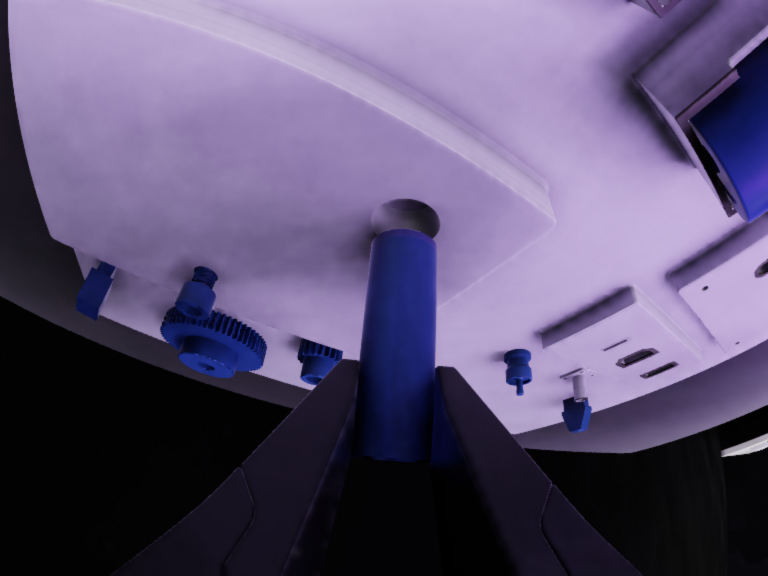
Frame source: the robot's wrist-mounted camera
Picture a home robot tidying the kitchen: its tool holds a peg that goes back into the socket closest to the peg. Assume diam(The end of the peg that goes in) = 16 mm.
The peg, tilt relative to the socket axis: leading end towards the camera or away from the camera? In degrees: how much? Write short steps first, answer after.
Leading end at (404, 246)
30 mm back along its center line: (396, 367)
If it were straight, that would be at (395, 361)
The difference has a component of 7.7 px away from the camera
At about 1.85 px/mm, that's 7.7 / 1.85 = 4.2 mm
Its back end leans asin(4.2 / 30) = 8° that way, so its leading end points towards the camera
Final answer: 8° towards
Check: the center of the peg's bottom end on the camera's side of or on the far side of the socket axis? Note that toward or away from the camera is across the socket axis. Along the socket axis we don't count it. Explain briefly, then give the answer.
Leading end at (404, 246), socket at (405, 224)
Gap along the axis ≈ 5.1 mm
Pushed straight in, it lands at (405, 231)
Its miss has a component of 6.6 px away from the camera
Scale that way ≈ 2.76 px/mm
Offset = 6.6 / 2.76 = 2.4 mm
Final answer: Far side
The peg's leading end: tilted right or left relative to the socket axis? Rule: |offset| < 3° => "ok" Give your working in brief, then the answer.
Leading end at (404, 246)
30 mm back along its center line: (396, 367)
If it were straight, that would be at (395, 361)
The difference has a component of 1.5 px right
At about 4.9 px/mm, that's 1.5 / 4.9 = 0.3 mm
Its back end leans asin(0.3 / 30) = 1° that way, so its leading end points left
Final answer: ok
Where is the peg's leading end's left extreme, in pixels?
(371, 244)
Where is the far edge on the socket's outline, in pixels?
(403, 246)
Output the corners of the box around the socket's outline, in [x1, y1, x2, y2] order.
[371, 199, 439, 246]
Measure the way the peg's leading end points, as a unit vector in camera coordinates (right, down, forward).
[0.08, -0.89, 0.44]
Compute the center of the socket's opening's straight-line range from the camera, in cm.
9.0 cm
